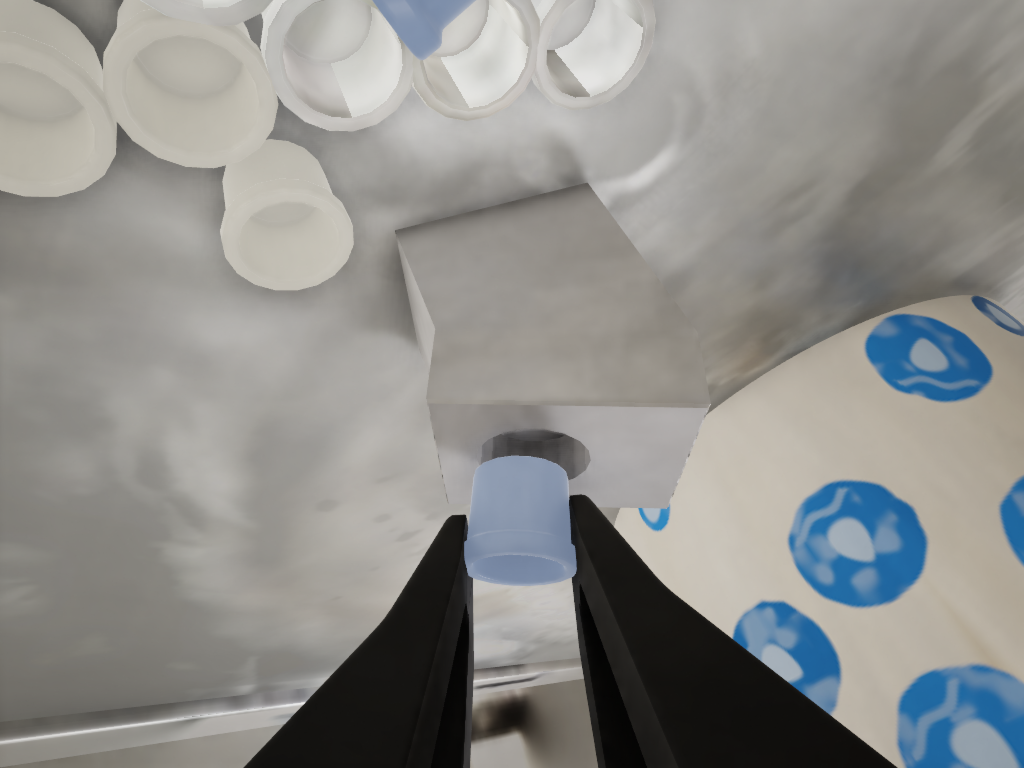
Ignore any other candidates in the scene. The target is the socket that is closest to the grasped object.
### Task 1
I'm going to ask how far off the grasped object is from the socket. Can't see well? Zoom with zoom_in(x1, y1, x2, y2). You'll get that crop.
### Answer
zoom_in(400, 360, 640, 600)
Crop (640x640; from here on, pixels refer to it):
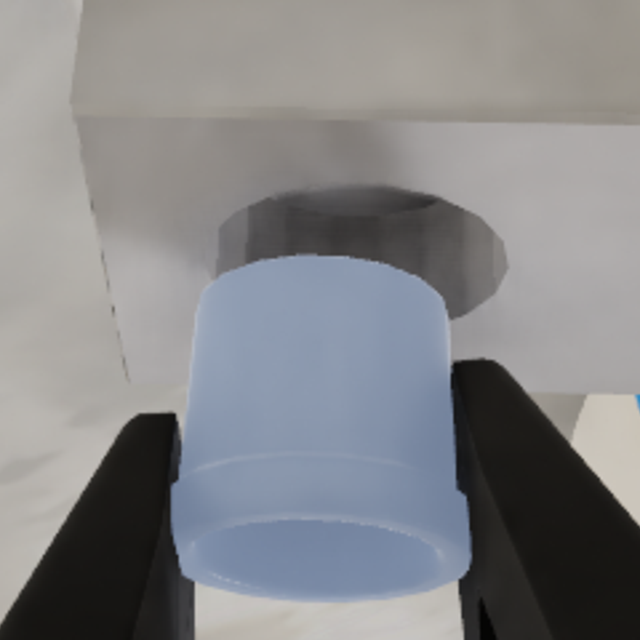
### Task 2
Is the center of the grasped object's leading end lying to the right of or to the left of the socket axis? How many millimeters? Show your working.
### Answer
Leading end at [322, 307], socket at [355, 265]
Gap along the axis ≈ 3.3 mm
Pushed straight in, it lands at [323, 264]
Its miss has a component of 32.5 px left
Scale that way ≈ 14.74 px/mm
Offset = 32.5 / 14.74 = 2.2 mm
=> 2.2 mm left
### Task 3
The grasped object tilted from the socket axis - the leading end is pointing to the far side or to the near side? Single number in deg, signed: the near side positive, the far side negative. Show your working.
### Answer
If it were straight, the grasped object would be seen about 62° from end-on
It's seen about 66° from end-on
Its back end leans 66 - 62 = 4° to the far side, so its leading end points to the near side
=> 4
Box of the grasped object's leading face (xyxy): [197, 251, 446, 356]
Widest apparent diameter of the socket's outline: 305 px
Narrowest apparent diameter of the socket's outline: 151 px
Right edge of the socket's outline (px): [509, 268]
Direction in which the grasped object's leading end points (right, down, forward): [0.03, -0.84, 0.54]
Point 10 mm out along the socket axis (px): [354, 401]
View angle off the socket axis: 60 deg
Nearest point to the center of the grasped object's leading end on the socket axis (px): [355, 308]
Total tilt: 4 deg
